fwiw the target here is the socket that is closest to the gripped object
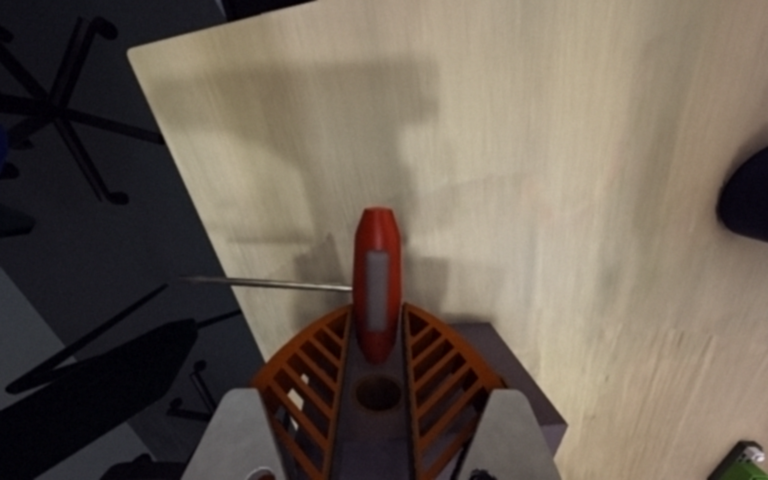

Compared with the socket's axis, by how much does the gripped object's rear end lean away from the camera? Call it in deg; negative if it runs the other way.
1
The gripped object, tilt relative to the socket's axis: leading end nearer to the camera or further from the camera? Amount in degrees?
Nearer, 1 degree
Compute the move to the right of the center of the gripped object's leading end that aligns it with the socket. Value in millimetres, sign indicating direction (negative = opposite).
2.0
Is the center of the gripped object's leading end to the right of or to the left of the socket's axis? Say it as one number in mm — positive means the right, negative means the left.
-2.0
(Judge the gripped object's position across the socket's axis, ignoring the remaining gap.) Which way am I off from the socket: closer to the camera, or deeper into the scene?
Deeper into the scene.
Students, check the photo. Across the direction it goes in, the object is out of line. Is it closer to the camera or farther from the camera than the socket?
Farther
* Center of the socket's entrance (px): (378, 392)
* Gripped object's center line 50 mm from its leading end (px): (377, 278)
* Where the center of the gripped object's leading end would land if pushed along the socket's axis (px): (375, 378)
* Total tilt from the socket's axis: 1 degree
